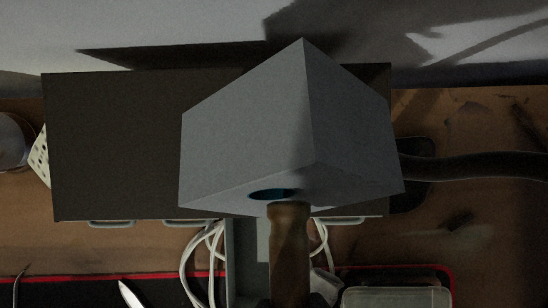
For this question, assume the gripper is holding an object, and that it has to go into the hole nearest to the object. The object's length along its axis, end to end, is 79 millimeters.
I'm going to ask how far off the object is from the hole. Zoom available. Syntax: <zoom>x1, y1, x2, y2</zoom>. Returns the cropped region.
<zoom>210, 108, 410, 308</zoom>
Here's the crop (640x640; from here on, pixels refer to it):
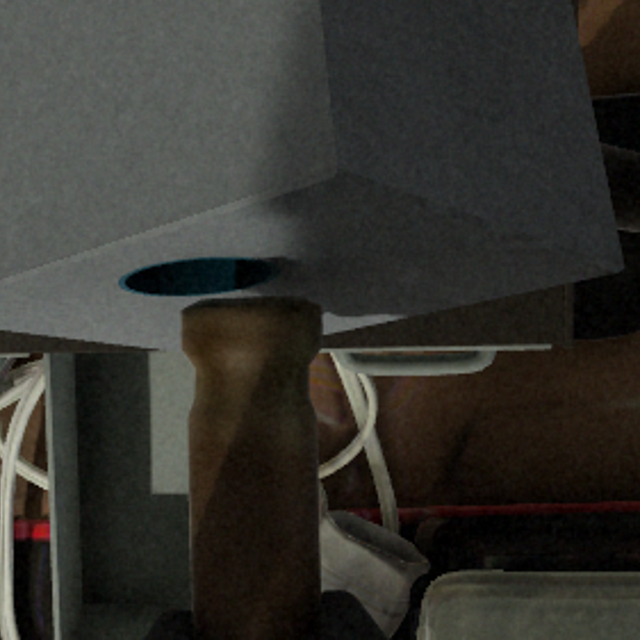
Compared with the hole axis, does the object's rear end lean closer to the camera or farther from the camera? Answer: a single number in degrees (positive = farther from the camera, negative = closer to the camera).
11
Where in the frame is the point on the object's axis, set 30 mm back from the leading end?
(267, 602)
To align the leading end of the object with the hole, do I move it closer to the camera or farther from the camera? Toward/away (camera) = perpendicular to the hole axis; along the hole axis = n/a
farther
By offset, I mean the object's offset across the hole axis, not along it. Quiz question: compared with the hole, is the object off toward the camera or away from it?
Toward it
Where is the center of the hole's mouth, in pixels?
(198, 278)
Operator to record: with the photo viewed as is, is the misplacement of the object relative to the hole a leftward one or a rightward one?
Rightward
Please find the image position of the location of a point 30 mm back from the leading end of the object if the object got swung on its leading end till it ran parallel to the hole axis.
(273, 611)
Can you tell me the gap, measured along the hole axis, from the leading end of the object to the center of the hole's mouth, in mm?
3 mm
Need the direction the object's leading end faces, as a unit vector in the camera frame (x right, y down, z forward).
[-0.05, -0.98, 0.17]
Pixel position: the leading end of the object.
(250, 296)
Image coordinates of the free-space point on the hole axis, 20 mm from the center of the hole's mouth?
(209, 473)
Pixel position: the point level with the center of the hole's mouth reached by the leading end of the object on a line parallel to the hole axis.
(248, 269)
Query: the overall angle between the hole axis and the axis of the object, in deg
11 degrees
